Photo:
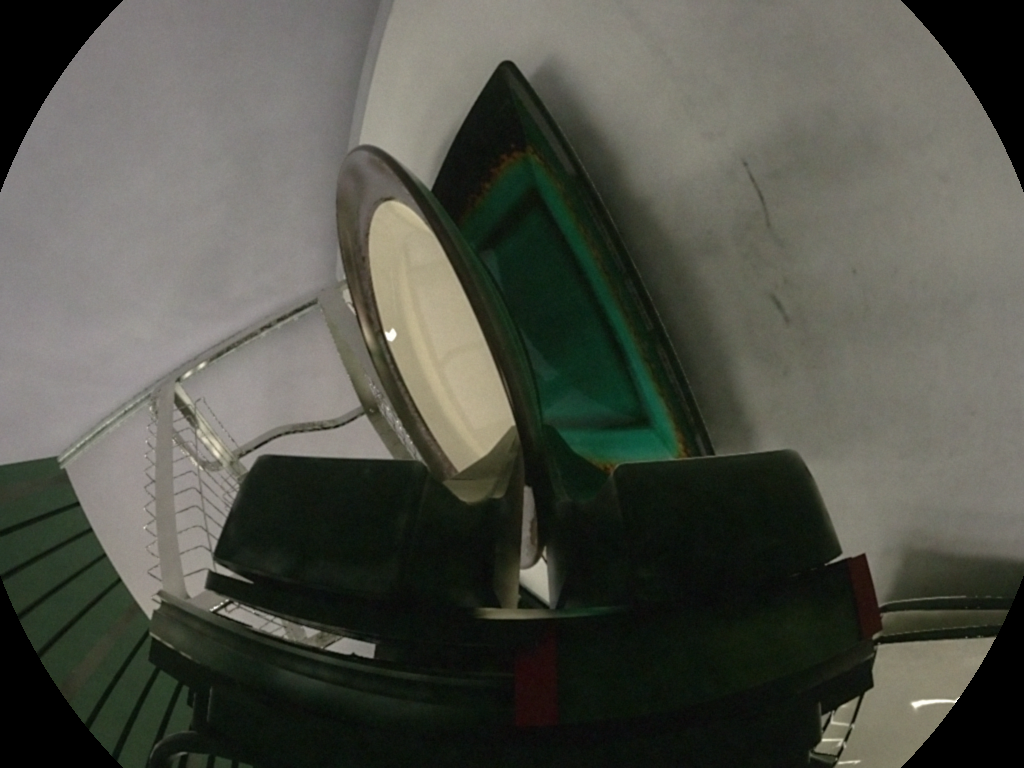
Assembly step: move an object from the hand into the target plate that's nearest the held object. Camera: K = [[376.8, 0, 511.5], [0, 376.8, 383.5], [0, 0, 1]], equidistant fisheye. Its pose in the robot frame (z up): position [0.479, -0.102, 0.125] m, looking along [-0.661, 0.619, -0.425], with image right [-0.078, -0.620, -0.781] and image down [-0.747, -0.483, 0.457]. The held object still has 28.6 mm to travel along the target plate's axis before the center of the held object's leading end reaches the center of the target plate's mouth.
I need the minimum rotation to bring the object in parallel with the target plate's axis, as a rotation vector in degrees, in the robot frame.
[3, -2, 0]

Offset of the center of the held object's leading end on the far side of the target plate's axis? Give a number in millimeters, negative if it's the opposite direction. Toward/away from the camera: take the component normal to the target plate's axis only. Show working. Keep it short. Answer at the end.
Leading end at (458, 352), target plate at (518, 354)
Gap along the axis ≈ 28.6 mm
Pushed straight in, it lands at (500, 330)
Its miss has a component of 5.0 px to the far side
Scale that way ≈ 0.83 px/mm
Offset = 5.0 / 0.83 = 6.0 mm
So: 6.0

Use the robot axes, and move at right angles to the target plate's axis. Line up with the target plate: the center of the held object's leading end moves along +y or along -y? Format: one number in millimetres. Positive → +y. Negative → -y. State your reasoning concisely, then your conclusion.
Move toward the bottom of the picture ≈ 16.2 mm, along [-0.76, -0.65, 0.00]
Move to the far side ≈ -6.0 mm, along [-0.65, 0.76, 0.00]
y: 16.2 × -0.65 + -6.0 × 0.76 = -15.1 mm
So: -15.1

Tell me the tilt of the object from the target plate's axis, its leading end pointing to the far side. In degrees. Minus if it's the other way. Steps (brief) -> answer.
If it were straight, the object would be seen about 70° from end-on
It's seen about 71° from end-on
Its rear end leans 71 - 70 = 1° to the far side, so its leading end points to the near side
So: -1

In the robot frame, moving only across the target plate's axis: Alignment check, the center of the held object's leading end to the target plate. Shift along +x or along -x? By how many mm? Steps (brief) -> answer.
Move toward the bottom of the picture ≈ 16.2 mm, along [-0.76, -0.65, 0.00]
Move to the far side ≈ -6.0 mm, along [-0.65, 0.76, 0.00]
x: 16.2 × -0.76 + -6.0 × -0.65 = -8.4 mm
So: -x, 8.4 mm

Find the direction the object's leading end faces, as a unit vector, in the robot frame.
[-0.04, -0.05, -1.00]
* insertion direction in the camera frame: [0.78, -0.46, 0.43]
